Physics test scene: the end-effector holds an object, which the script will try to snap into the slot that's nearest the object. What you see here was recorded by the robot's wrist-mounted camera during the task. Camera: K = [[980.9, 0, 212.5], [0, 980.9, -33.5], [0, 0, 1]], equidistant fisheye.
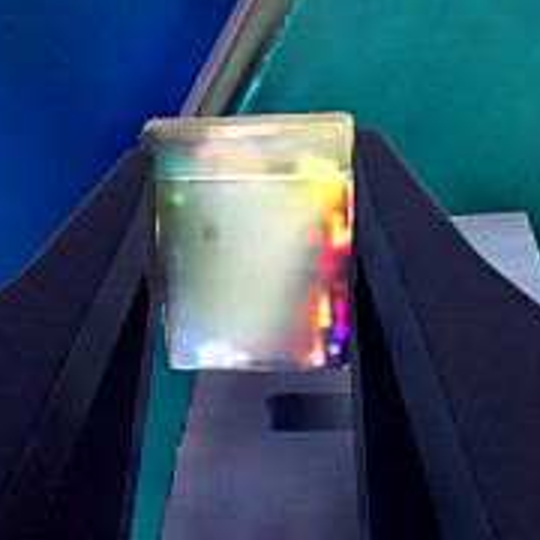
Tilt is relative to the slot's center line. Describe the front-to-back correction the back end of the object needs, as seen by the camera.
Leaning toward the camera

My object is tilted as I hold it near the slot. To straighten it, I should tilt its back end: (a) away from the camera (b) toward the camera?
b

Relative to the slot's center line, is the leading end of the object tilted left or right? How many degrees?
0.3° left

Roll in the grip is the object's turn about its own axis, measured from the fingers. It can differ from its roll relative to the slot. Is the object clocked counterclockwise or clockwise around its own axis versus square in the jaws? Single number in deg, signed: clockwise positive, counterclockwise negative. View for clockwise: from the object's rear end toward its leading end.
4.2

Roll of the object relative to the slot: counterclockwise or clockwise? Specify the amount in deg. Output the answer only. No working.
0.3° clockwise

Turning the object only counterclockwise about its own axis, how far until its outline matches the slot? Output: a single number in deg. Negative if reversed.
0.3

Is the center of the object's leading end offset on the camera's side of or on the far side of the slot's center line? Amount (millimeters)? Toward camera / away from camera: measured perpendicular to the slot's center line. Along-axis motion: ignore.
2 mm to the camera's side
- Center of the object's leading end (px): [265, 362]
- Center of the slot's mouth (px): [366, 410]
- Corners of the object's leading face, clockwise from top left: [174, 352], [360, 350], [360, 371], [168, 372]
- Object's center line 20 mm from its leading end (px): [254, 225]
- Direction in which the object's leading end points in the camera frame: [0.08, 0.98, 0.21]
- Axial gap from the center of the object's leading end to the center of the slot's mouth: 12 mm
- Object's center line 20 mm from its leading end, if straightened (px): [253, 230]
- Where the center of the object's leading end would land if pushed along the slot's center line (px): [270, 428]
